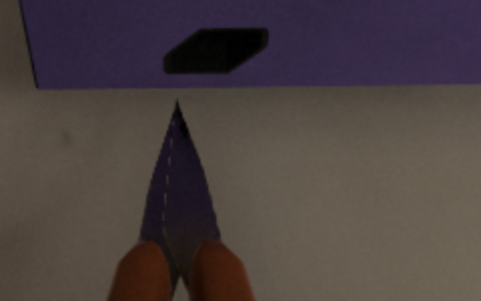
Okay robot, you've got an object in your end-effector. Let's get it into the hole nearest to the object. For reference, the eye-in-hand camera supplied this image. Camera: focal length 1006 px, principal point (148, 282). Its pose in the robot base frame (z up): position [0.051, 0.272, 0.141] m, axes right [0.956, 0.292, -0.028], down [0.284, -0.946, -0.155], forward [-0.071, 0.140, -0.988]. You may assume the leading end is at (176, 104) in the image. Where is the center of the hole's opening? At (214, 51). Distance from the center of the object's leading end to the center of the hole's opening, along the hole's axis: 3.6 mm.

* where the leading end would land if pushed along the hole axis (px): (175, 80)
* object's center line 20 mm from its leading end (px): (178, 218)
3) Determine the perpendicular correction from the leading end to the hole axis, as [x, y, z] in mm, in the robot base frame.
[4.0, 3.0, 5.0]
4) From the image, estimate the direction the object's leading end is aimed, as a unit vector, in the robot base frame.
[-0.26, 0.80, -0.54]
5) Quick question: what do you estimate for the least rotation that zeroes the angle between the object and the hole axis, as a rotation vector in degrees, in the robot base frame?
[13, 4, -1]
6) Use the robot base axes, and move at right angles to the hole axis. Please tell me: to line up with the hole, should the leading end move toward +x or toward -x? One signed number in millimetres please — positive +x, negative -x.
+4.0
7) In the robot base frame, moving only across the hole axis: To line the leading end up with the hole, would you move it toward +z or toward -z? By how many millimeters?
+z, 5.0 mm
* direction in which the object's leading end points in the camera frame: [0.00, -0.75, 0.66]
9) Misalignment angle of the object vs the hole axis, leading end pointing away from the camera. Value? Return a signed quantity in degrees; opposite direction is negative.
+14
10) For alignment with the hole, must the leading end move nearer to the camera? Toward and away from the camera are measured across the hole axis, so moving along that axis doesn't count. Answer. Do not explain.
yes
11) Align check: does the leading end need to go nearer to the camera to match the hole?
yes
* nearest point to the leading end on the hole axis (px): (215, 75)
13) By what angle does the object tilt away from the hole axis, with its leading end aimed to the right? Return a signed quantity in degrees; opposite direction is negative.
-1
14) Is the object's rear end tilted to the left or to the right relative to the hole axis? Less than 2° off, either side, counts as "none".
none
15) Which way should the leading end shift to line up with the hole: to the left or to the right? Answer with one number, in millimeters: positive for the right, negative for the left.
+4.8
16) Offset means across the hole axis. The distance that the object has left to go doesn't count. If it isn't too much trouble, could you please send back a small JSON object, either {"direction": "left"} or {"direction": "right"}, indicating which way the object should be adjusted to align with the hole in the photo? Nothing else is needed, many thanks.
{"direction": "right"}
